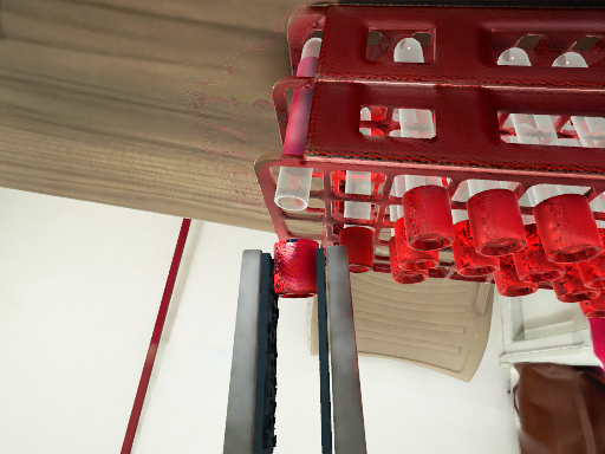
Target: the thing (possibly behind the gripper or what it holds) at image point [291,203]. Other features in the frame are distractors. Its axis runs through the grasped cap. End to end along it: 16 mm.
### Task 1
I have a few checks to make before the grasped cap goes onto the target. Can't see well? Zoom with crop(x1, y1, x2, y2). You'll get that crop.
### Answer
crop(230, 140, 410, 320)
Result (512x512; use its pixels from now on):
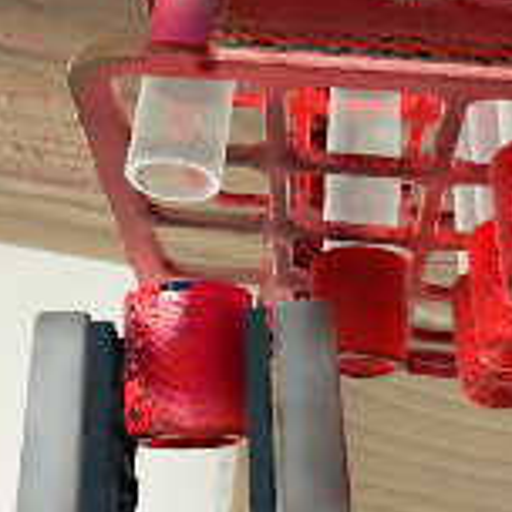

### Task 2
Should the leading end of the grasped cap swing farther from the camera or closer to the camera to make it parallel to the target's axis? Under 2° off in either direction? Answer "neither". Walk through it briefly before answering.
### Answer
Leading end at (187,296)
10 mm back along its center line: (189,384)
If it were straight, that would be at (174,381)
The difference has a component of 2.6 px farther from the camera
At about 2.58 px/mm, that's 2.6 / 2.58 = 1.0 mm
Its back end leans asin(1.0 / 10) = 6° that way, so its leading end points closer to the camera
So: farther

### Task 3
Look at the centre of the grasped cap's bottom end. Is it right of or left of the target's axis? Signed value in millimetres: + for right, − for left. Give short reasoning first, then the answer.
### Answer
Leading end at (187,296), target at (172,181)
Gap along the axis ≈ 13.9 mm
Pushed straight on, it lands at (204,186)
Its miss has a component of 32.0 px right
Scale that way ≈ 8.58 px/mm
Offset = 32.0 / 8.58 = 3.7 mm
So: +3.7

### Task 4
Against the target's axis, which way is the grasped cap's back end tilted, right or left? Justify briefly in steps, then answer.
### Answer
Leading end at (187,296)
10 mm back along its center line: (189,384)
If it were straight, that would be at (174,381)
The difference has a component of 15.6 px right
At about 9.21 px/mm, that's 15.6 / 9.21 = 1.7 mm
Its back end leans asin(1.7 / 10) = 10° that way, so its leading end points left
So: right

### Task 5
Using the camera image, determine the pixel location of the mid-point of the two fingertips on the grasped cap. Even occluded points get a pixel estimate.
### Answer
(190,347)

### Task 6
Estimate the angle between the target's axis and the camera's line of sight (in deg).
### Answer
64°

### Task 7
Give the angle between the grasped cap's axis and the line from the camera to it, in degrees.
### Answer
76°

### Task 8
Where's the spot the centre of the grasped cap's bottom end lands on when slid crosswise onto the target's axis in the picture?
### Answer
(154,290)

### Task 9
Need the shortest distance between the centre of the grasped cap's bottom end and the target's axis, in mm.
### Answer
3.7 mm
